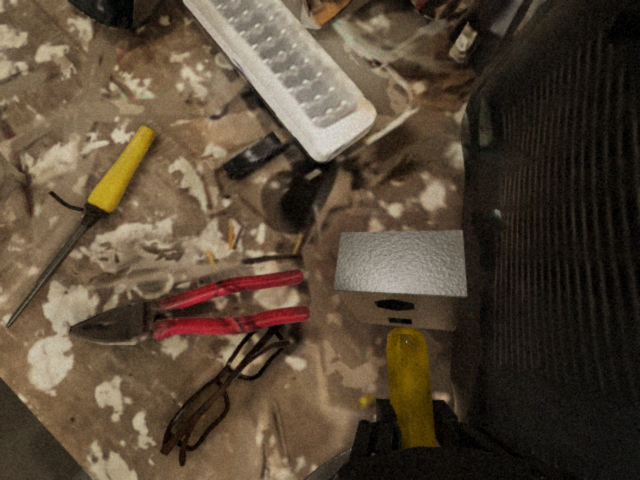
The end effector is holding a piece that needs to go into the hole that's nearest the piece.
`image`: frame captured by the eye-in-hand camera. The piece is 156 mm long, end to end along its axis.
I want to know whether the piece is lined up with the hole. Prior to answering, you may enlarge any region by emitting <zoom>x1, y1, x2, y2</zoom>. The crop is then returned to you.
<zoom>290, 230, 540, 480</zoom>
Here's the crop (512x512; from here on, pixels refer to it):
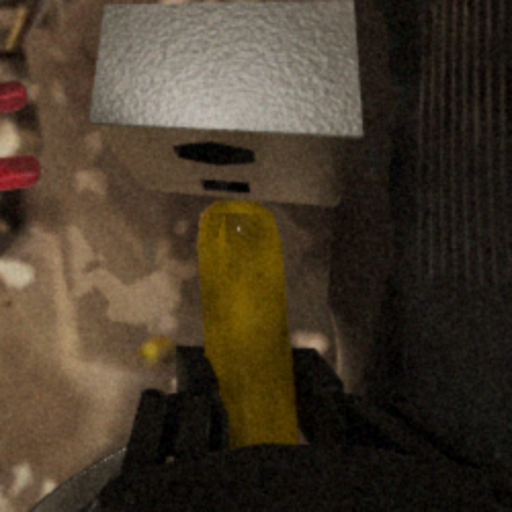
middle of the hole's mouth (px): [214, 154]
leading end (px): [236, 200]
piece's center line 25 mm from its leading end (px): [242, 287]
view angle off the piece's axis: 89°
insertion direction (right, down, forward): [0.15, -0.89, 0.43]
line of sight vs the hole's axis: 75°
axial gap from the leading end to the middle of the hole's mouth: 13.7 mm
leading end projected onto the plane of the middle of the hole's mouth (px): [237, 156]

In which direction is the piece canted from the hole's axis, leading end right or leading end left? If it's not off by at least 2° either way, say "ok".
left

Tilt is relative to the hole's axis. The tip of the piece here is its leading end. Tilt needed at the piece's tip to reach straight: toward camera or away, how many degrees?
Away, 10°

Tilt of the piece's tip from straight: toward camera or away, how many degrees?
Toward, 10°

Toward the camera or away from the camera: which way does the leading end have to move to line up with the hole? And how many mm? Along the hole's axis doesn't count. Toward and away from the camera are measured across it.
Unclear from this view: probably between 2.0 mm toward and 9.0 mm away. A closer look or another angle would help.
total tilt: 11°
